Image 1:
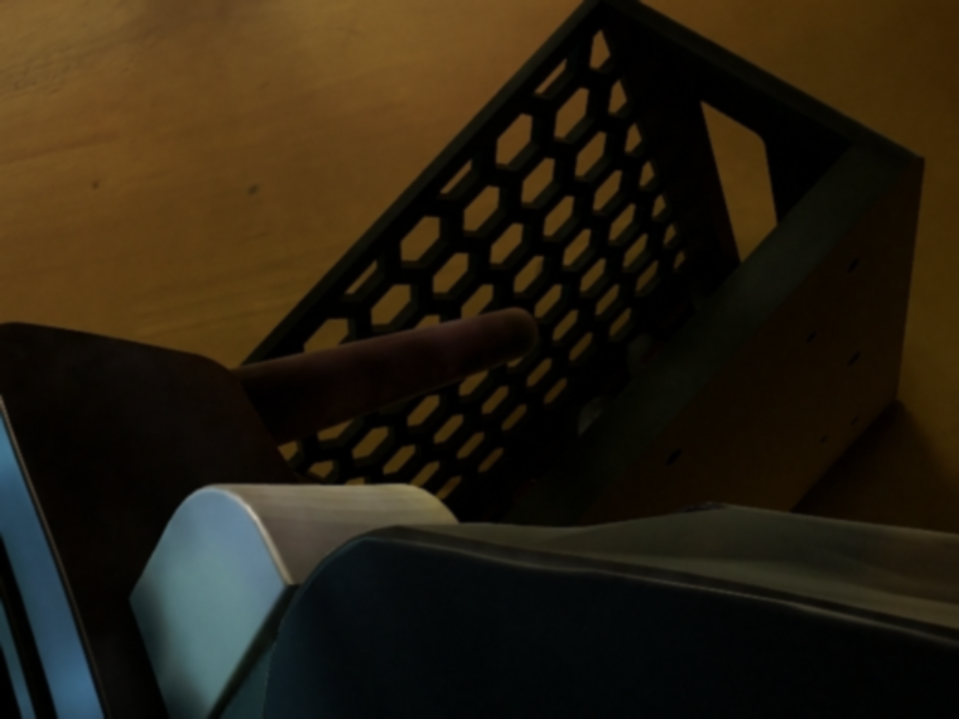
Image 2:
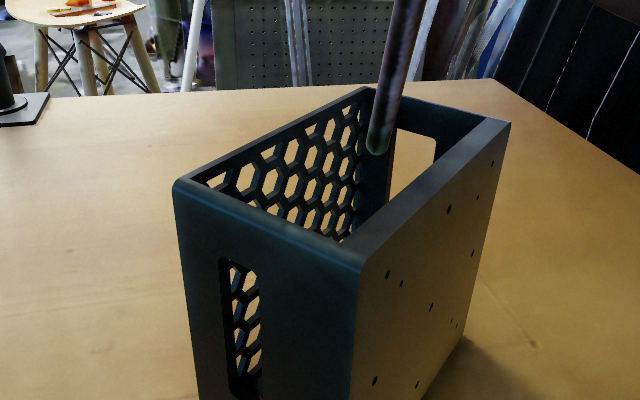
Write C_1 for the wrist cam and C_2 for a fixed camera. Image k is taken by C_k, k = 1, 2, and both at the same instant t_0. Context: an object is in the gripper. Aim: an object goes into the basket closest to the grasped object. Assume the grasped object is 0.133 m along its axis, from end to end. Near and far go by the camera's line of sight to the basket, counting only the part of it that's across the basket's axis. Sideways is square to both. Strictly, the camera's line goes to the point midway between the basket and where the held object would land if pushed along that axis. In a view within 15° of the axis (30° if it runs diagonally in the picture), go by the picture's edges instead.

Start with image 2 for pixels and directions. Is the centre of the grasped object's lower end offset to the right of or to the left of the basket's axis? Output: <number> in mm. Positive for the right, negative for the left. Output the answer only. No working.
7.5
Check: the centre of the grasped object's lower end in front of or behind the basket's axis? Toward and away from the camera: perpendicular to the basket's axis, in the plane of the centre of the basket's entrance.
In front
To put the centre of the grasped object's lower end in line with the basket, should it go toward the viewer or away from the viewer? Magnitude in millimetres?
Away, 7.1 mm
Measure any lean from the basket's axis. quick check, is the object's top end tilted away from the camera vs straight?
no
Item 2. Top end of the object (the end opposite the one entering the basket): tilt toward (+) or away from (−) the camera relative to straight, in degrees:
27.3°
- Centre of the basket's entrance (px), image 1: (498,296)
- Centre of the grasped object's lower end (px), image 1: (519,332)
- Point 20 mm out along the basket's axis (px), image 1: (459,250)
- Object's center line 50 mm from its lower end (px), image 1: (394,369)
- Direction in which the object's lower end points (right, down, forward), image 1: [0.38, -0.13, 0.92]
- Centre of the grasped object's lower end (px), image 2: (376,148)
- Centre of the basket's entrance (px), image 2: (357,144)
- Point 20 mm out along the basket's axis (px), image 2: (360,97)
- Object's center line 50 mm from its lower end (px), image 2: (399,51)
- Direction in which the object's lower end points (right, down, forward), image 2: [-0.05, 0.52, 0.85]
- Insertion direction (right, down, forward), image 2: [-0.03, 0.86, 0.52]
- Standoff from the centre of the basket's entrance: 2.1 mm
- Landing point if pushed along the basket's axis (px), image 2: (375,153)
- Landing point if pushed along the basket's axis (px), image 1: (523,336)
